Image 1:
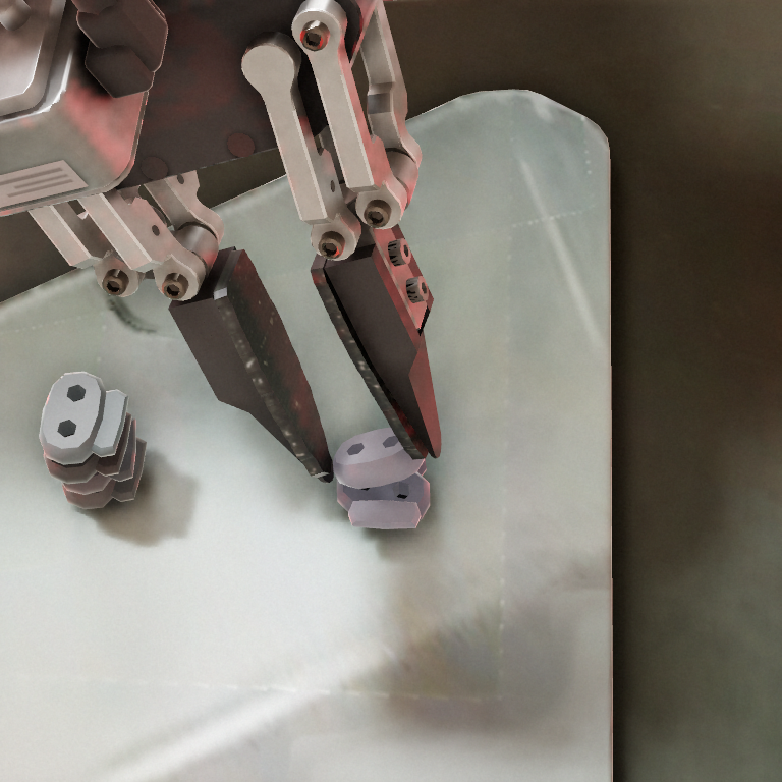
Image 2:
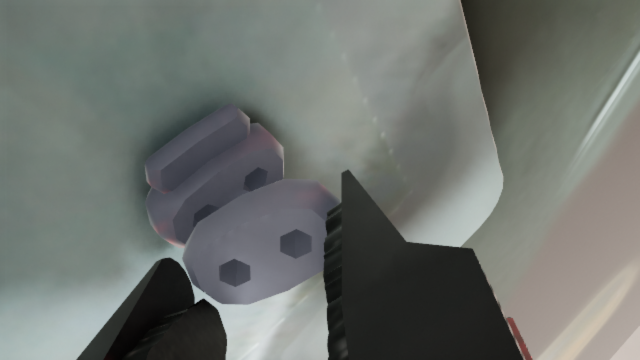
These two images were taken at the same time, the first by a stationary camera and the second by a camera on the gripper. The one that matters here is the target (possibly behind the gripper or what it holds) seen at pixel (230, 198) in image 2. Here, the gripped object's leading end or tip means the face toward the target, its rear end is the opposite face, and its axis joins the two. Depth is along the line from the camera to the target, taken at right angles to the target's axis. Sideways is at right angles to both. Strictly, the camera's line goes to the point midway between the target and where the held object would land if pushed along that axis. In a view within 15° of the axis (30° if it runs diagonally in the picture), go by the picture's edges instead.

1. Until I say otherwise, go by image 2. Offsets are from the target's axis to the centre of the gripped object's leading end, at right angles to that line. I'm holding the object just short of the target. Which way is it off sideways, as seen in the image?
Right.
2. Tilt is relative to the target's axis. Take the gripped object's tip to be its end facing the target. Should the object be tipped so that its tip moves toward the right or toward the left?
Its tip should move toward the left.
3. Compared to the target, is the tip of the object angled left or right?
Right.
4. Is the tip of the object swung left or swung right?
It's swung right.
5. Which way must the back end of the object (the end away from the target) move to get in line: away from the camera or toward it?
Away from the camera
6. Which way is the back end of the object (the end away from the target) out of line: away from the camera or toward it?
Toward it
